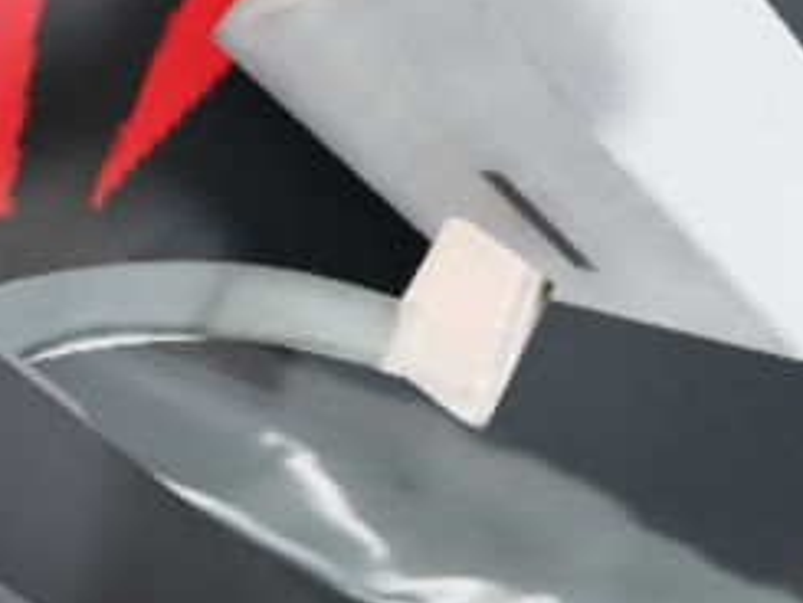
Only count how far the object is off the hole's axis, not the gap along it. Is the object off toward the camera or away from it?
away
